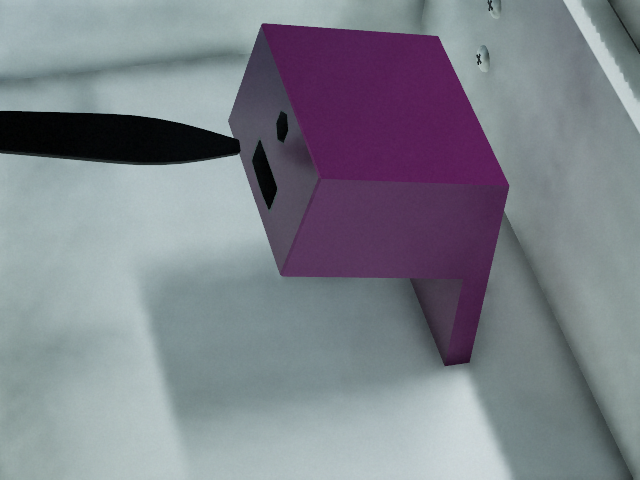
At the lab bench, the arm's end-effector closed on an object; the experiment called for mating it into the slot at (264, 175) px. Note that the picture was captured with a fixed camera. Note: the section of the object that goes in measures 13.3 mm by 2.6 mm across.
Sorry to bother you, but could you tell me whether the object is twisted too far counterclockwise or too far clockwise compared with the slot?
Clockwise
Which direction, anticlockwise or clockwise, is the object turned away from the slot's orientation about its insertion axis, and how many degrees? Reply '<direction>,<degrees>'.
clockwise,22
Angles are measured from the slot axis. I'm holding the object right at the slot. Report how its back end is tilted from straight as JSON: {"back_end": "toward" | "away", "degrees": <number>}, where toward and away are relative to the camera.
{"back_end": "toward", "degrees": 3}
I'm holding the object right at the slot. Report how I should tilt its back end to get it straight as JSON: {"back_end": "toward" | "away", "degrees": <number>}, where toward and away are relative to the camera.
{"back_end": "away", "degrees": 3}
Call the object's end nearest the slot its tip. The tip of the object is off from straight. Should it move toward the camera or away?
toward
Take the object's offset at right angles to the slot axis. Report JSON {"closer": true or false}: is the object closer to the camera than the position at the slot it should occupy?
{"closer": false}
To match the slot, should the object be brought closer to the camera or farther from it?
Closer
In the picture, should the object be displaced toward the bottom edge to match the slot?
Yes
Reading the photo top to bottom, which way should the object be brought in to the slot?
Toward the bottom
